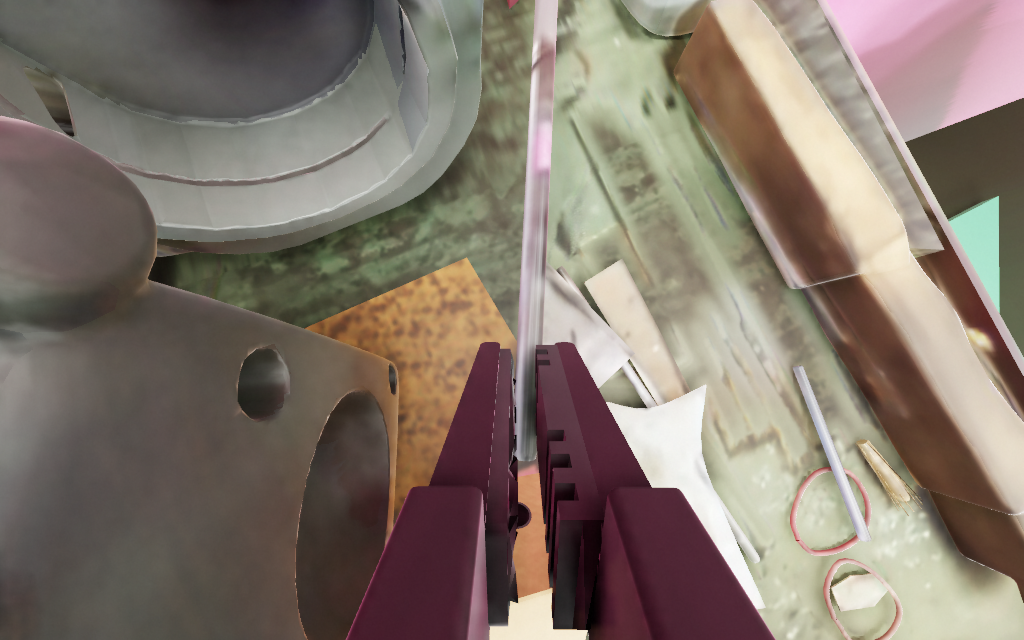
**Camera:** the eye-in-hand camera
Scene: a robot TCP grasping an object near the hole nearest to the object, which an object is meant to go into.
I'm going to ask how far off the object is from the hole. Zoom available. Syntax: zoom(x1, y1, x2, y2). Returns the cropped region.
zoom(390, 230, 750, 590)
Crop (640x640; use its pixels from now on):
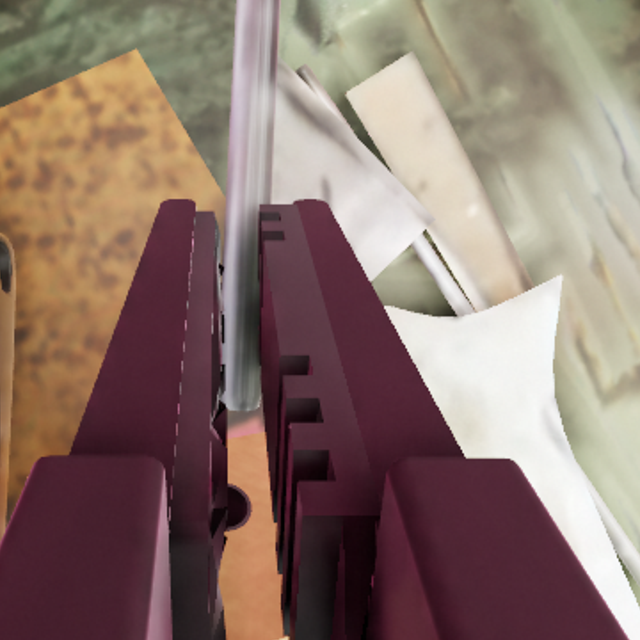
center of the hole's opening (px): (223, 505)
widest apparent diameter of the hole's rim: 48 px
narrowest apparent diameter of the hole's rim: 41 px
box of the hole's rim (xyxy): [199, 485, 247, 527]
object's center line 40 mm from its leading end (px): (256, 44)
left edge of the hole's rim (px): (199, 502)
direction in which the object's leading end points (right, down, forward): [-0.05, 0.99, -0.09]
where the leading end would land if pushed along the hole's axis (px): (225, 529)
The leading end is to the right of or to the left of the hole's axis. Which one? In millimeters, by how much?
0 mm
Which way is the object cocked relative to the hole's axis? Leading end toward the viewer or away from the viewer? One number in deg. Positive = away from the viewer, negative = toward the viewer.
-23
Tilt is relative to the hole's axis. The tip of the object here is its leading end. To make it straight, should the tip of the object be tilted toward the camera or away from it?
The tip should be tilted 23° away from the camera.
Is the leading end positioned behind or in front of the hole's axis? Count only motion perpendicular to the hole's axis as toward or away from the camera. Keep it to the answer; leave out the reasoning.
in front
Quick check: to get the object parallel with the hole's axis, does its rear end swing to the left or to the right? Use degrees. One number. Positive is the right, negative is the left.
3
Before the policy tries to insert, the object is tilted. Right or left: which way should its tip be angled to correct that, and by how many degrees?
Left, 3 degrees
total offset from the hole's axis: 3 mm
